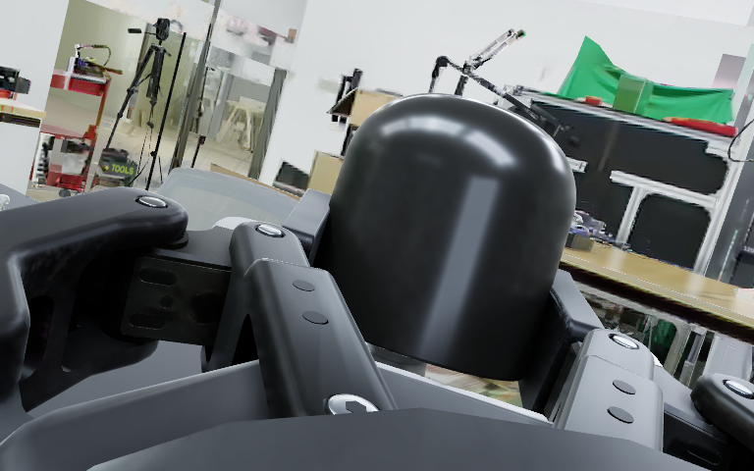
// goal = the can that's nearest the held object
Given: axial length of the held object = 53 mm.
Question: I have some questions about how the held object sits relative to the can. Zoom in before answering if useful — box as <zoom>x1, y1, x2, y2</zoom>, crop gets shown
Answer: <zoom>260, 41, 690, 471</zoom>
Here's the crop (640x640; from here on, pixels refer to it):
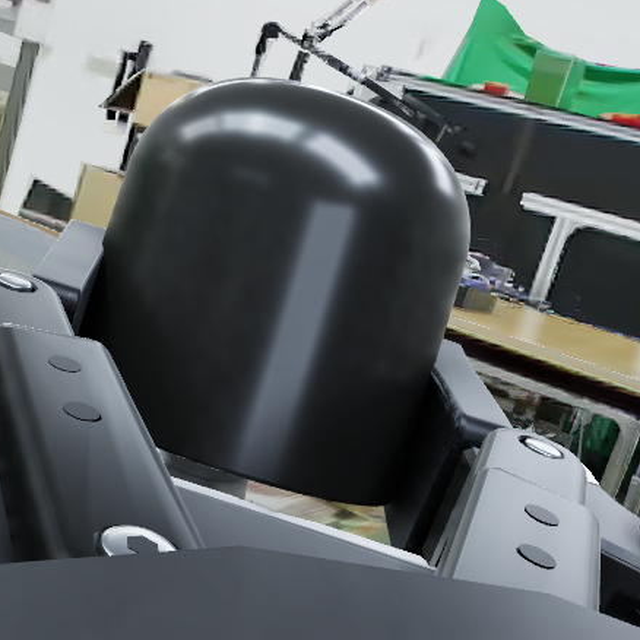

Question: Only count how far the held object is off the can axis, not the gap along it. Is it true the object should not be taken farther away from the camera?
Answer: No

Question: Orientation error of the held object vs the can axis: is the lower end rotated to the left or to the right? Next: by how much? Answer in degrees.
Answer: Left, 1 degree

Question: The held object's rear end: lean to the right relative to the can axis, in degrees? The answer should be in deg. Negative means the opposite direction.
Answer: 1

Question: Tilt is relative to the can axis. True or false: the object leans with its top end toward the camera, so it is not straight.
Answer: False
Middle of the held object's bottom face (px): [221, 441]
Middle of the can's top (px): [197, 461]
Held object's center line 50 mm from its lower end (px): [323, 123]
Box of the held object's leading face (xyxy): [54, 385, 392, 506]
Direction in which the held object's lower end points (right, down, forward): [-0.30, 0.95, 0.01]
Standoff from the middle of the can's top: 5.0 mm
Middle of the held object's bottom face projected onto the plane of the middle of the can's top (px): [212, 472]
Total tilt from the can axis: 8 degrees
